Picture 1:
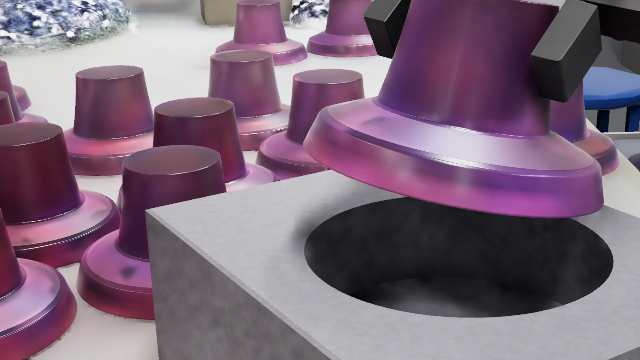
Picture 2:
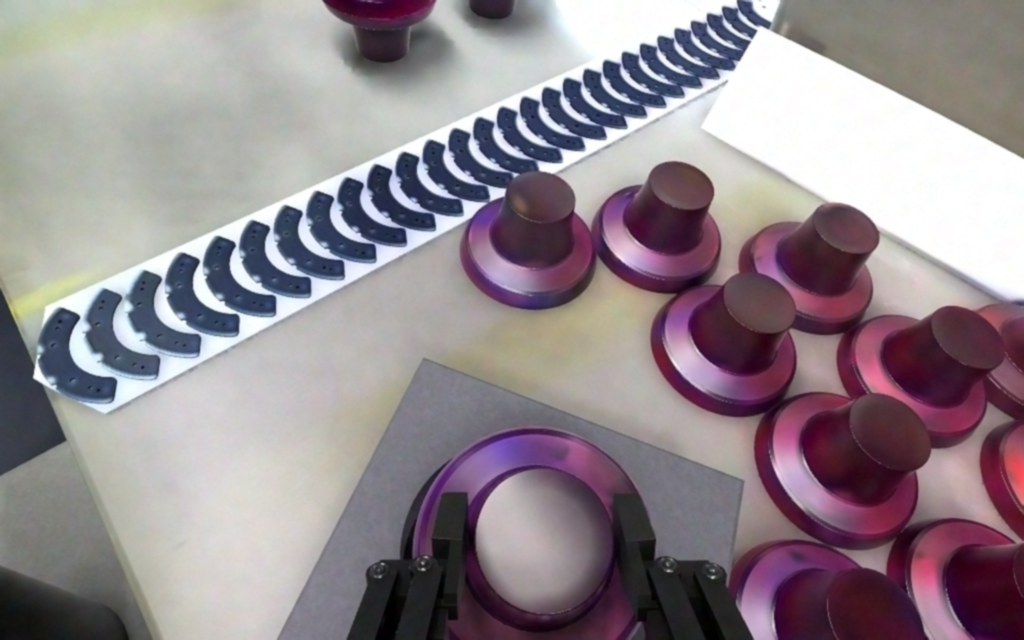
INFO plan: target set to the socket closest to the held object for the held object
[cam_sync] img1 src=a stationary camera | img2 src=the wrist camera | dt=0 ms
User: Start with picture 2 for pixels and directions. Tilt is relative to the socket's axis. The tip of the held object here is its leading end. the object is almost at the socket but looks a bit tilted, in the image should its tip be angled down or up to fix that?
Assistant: its tip should be angled down.

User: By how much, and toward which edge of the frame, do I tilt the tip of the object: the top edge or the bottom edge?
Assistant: 10° toward the bottom edge

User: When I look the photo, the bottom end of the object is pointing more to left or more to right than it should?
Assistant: right

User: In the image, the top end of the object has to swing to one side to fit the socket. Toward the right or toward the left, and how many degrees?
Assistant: Toward the right, 6°

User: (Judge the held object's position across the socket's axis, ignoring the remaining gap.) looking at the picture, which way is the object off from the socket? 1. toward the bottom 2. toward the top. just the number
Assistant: 1

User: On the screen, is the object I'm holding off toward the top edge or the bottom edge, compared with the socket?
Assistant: bottom
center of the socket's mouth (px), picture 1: (455, 246)
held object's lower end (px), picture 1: (450, 169)
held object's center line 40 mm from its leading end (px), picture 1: (482, 18)
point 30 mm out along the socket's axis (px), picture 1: (458, 138)
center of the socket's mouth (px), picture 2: (515, 548)
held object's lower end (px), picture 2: (535, 547)
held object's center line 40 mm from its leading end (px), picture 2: (542, 539)
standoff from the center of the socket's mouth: 19.8 mm
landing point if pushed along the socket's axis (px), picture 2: (526, 560)
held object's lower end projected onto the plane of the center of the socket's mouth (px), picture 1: (448, 238)

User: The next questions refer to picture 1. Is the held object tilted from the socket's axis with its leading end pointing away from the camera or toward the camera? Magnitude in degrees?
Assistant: toward, 6 deg

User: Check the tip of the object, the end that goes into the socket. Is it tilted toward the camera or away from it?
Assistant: Toward the camera
